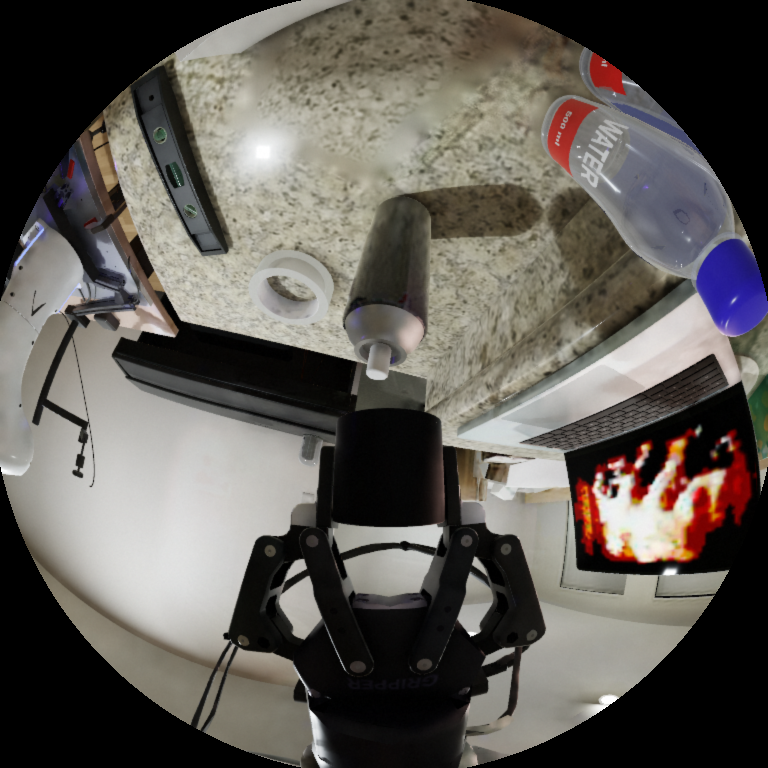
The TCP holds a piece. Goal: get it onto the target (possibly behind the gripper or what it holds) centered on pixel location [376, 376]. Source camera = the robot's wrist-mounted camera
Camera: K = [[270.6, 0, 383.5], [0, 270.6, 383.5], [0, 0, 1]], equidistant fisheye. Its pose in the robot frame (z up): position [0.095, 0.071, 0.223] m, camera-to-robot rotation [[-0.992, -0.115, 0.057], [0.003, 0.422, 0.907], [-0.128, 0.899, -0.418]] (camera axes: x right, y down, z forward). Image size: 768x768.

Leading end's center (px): [389, 425]
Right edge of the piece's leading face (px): [439, 426]
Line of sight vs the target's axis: 64°
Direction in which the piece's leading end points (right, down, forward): [0.02, -0.91, 0.42]
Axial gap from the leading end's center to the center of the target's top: 27 mm
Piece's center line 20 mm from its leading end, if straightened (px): [383, 465]
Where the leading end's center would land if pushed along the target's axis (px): [395, 376]
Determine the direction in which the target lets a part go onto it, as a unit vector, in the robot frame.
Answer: [0.00, 0.00, -1.00]
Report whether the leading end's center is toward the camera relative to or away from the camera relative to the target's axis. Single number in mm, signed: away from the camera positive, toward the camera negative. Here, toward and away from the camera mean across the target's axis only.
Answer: -2
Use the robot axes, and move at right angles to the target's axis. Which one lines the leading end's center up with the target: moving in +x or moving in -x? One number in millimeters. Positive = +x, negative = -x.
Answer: 10
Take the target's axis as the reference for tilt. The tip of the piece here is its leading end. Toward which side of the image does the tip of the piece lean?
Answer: Left
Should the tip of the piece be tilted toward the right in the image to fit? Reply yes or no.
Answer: yes
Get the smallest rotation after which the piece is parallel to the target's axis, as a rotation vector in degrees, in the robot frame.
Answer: [0, 6, 0]
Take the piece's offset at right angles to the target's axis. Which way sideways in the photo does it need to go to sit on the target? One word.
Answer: left
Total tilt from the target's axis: 6°
